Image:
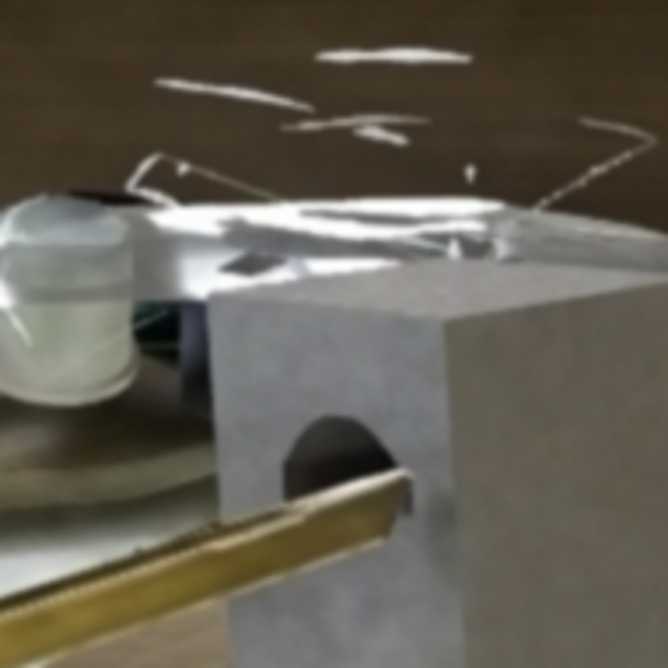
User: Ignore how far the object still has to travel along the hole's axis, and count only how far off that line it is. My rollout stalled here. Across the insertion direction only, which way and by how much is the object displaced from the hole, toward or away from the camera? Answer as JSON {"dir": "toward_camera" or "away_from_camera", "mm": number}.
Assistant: {"dir": "toward_camera", "mm": 8.2}
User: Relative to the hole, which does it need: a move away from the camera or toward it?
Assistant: away
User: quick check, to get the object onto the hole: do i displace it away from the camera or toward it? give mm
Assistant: away from the camera, 8.2 mm
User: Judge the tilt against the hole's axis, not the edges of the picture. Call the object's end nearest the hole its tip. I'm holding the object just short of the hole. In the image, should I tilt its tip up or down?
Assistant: Down
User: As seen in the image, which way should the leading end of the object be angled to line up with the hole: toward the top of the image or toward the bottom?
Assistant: bottom
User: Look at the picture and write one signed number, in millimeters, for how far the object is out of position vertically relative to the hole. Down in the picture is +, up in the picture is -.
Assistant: +1.2 mm
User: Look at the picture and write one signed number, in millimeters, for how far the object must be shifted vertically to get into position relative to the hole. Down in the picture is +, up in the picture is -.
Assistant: -1.2 mm
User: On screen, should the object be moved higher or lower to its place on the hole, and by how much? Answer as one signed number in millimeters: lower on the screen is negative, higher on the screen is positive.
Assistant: +1.2 mm
